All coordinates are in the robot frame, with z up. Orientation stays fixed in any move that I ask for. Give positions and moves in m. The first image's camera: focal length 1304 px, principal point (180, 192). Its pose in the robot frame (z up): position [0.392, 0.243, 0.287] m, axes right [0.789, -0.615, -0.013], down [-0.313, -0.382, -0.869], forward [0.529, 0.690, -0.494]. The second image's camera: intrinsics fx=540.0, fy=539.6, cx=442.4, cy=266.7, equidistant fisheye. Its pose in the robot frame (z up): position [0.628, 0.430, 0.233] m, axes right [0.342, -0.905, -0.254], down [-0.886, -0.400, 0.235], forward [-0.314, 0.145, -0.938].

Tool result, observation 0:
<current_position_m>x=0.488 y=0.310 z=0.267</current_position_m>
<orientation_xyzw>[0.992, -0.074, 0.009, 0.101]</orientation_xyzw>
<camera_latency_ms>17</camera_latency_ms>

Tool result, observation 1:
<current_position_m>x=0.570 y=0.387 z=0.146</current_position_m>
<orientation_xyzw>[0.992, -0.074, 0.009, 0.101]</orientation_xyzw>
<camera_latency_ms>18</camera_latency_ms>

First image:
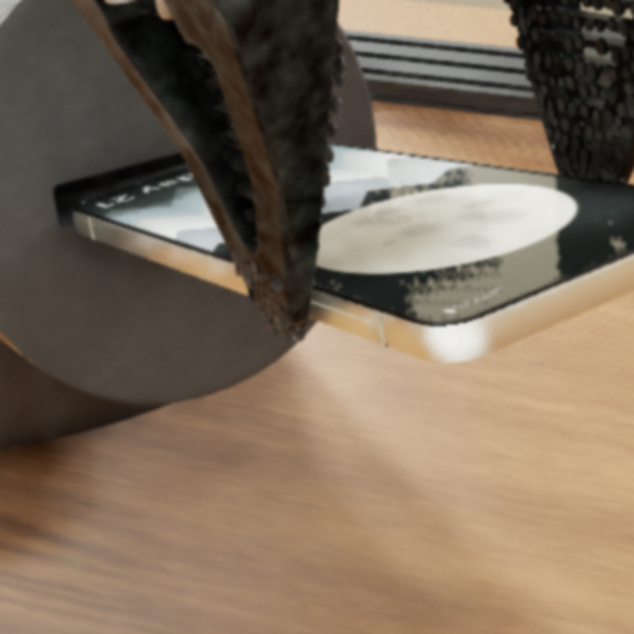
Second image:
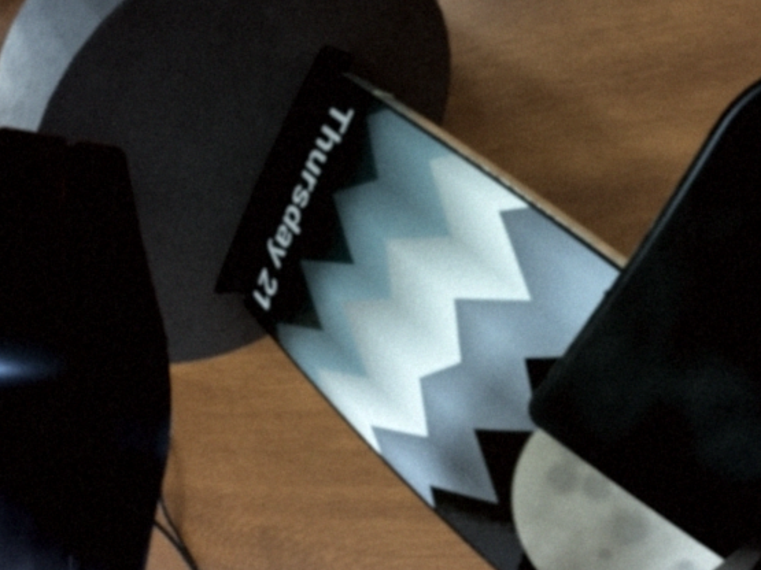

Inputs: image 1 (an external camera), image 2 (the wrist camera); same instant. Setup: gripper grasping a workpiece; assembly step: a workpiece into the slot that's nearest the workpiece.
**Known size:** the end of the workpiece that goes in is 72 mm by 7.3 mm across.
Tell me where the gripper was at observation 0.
x=0.488 y=0.310 z=0.267

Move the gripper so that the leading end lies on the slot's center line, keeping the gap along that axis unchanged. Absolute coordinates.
x=0.571 y=0.387 z=0.148

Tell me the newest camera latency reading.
18 ms
